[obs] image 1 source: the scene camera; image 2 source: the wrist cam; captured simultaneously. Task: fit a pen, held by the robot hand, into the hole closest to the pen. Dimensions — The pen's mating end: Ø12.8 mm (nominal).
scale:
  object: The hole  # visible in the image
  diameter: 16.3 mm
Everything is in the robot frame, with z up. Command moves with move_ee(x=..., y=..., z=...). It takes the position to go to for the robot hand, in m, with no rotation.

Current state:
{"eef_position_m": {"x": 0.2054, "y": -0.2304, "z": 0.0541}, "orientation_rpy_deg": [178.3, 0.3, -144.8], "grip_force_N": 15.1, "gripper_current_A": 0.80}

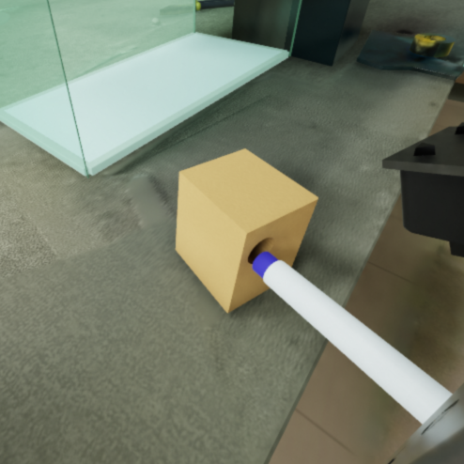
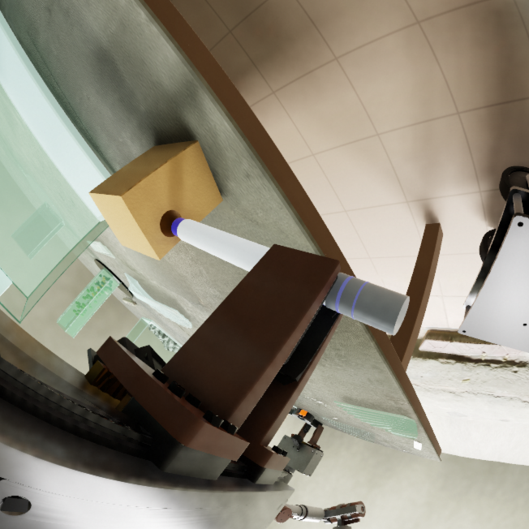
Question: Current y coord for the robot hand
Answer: -0.2304 m
